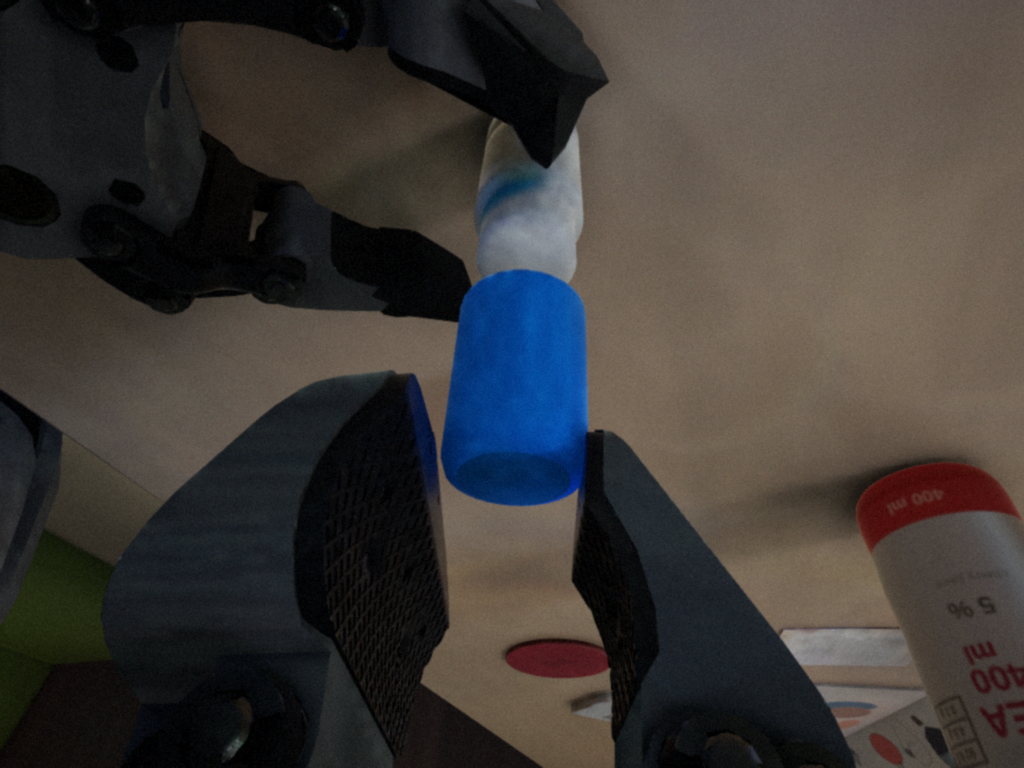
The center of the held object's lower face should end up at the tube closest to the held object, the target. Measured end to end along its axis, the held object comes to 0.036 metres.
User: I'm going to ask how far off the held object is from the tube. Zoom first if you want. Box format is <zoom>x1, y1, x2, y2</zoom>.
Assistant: <zoom>380, 180, 740, 540</zoom>
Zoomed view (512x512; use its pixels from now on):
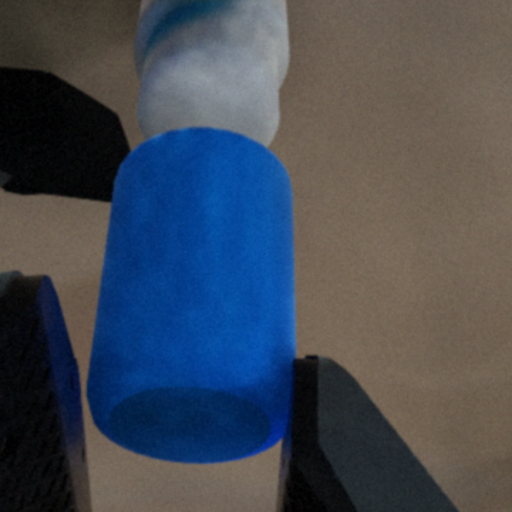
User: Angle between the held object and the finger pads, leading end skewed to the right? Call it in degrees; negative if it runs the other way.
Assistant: 1
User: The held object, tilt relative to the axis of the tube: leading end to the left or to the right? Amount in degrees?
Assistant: 0°
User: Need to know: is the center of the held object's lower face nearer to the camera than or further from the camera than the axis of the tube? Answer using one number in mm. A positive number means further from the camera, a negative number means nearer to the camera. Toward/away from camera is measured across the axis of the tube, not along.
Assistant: 0
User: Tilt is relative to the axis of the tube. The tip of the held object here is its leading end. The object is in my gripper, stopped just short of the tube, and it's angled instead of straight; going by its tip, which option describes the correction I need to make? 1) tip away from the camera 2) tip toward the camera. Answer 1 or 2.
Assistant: 1
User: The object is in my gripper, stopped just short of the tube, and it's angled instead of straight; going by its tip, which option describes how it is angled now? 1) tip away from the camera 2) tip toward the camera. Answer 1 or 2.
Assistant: 2
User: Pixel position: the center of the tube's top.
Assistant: [207, 120]
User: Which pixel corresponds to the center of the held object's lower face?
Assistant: [202, 194]
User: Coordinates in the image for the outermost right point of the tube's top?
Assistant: [279, 124]
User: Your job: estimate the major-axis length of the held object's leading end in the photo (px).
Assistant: 178
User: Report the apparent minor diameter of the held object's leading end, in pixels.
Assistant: 124
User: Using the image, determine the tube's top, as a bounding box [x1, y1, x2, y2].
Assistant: [136, 56, 280, 176]
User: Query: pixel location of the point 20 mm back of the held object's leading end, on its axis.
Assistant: [196, 311]
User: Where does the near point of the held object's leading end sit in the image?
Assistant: [206, 126]
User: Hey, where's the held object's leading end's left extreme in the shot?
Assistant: [114, 189]
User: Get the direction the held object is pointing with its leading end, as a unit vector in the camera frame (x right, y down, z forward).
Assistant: [0.05, -0.80, 0.60]
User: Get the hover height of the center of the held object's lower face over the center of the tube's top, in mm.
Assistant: 17
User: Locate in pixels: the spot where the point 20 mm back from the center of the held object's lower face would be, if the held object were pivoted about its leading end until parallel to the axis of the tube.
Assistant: [197, 301]
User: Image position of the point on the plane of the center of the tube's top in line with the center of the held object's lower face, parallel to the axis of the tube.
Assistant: [206, 122]
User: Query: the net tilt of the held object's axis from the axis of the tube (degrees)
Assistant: 6
